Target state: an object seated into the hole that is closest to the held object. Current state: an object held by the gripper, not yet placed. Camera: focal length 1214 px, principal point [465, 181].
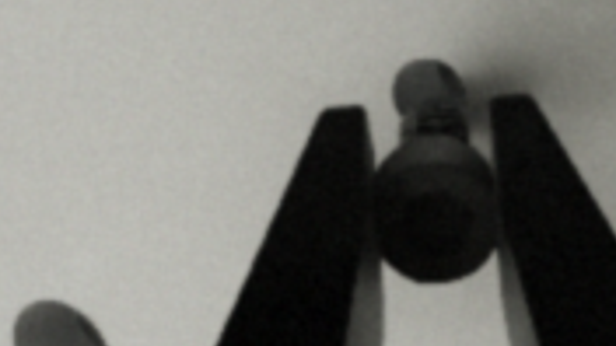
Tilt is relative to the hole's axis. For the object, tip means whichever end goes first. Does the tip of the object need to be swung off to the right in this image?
Yes.
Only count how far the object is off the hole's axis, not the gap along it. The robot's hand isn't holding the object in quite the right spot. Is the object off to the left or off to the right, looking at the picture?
It's off to the right.
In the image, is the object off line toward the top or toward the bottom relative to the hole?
Toward the bottom
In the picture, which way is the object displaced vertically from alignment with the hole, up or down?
Down
